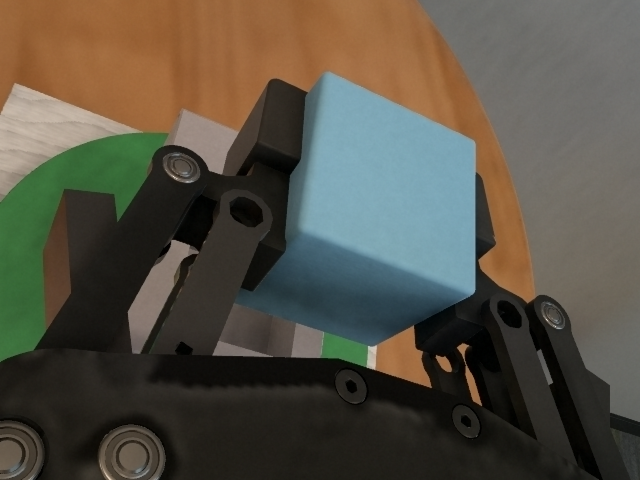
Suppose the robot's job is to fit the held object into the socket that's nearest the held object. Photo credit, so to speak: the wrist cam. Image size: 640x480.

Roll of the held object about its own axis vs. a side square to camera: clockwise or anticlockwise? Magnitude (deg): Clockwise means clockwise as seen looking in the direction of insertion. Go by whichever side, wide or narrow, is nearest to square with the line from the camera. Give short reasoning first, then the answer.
Across its leading end, its midline runs from [239, 227] to [379, 278]
Square to the camera, that would run from [260, 194] to [364, 313]
So it's rolled about 35° anticlockwise
So: Anticlockwise, 35°
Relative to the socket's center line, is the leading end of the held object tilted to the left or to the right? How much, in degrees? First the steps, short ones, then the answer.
Leading end at [312, 253]
20 mm back along its center line: [366, 206]
If it were straight, that would be at [366, 204]
The difference has a component of 0.1 px to the right
At about 5.43 px/mm, that's 0.1 / 5.43 = 0.0 mm
Its tail end leans asin(0.0 / 20) = 0° that way
So: 0°
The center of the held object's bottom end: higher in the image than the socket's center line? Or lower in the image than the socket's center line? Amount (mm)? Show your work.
Leading end at [312, 253], socket at [243, 287]
Gap along the axis ≈ 43.2 mm
Pushed straight in, it lands at [231, 326]
Its miss has a component of 41.3 px toward the bottom of the picture
Scale that way ≈ 3.8 px/mm
Offset = 41.3 / 3.8 = 10.9 mm
So: Lower, 10.9 mm
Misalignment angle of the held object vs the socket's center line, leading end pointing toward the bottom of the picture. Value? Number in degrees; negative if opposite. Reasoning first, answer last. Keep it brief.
Leading end at [312, 253]
20 mm back along its center line: [366, 206]
If it were straight, that would be at [366, 204]
The difference has a component of 1.9 px toward the bottom of the picture
At about 5.21 px/mm, that's 1.9 / 5.21 = 0.4 mm
Its tail end leans asin(0.4 / 20) = 1° that way, so its leading end points toward the top of the picture
So: -1
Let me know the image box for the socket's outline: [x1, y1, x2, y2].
[169, 215, 305, 361]
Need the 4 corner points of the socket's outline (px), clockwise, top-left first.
[197, 215], [305, 253], [290, 361], [169, 326]
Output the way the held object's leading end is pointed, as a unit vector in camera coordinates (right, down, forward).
[-0.46, 0.40, 0.79]
